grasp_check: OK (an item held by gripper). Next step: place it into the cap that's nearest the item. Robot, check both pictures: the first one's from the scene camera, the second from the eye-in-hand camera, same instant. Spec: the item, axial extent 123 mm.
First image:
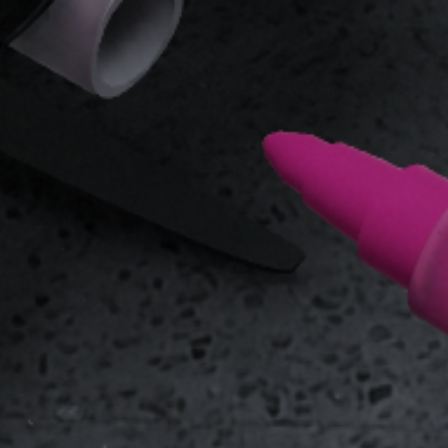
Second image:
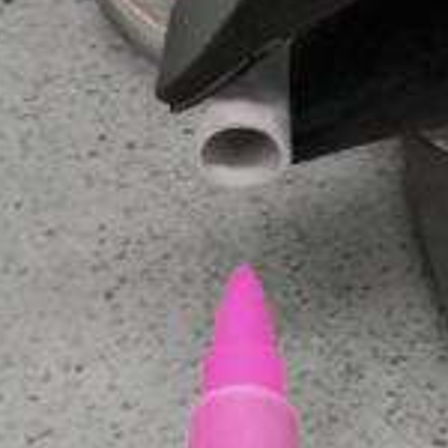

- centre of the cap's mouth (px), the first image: (135, 32)
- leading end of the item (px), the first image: (266, 140)
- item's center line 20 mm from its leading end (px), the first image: (415, 227)
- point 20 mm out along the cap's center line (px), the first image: (280, 114)
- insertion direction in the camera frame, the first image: [-0.70, -0.51, 0.51]
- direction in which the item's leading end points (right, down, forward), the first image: [-0.70, -0.52, 0.50]
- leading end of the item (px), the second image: (243, 267)
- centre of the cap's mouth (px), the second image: (241, 156)
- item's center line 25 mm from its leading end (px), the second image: (242, 412)
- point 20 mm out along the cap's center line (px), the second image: (240, 257)
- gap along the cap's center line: 17.9 mm
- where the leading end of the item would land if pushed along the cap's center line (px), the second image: (243, 179)
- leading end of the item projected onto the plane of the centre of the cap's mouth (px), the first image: (138, 67)
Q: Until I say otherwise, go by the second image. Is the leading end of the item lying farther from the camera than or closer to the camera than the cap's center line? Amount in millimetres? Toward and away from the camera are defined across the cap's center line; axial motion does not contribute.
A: farther, 5.2 mm
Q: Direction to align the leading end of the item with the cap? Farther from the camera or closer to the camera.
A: closer
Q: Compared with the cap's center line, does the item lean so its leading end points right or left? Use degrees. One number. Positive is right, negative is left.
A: 0
